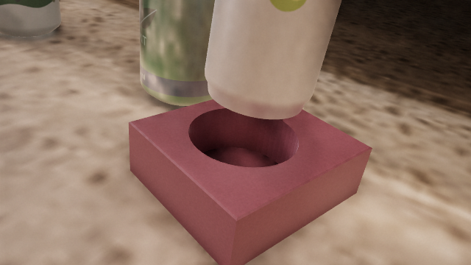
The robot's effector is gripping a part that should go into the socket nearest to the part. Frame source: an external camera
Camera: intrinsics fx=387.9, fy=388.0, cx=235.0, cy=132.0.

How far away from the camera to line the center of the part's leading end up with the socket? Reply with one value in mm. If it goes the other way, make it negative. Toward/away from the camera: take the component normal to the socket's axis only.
-1.4
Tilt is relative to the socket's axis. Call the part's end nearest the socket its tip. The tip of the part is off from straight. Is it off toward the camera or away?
toward
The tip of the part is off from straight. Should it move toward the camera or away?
away
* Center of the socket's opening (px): [244, 134]
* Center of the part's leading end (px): [255, 97]
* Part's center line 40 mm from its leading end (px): [273, 16]
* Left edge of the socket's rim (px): [189, 125]
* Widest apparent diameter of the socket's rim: 111 px
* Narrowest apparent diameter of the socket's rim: 58 px
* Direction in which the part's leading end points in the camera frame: [-0.18, 0.85, 0.49]
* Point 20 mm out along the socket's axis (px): [249, 99]
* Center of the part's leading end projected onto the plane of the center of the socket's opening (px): [249, 133]
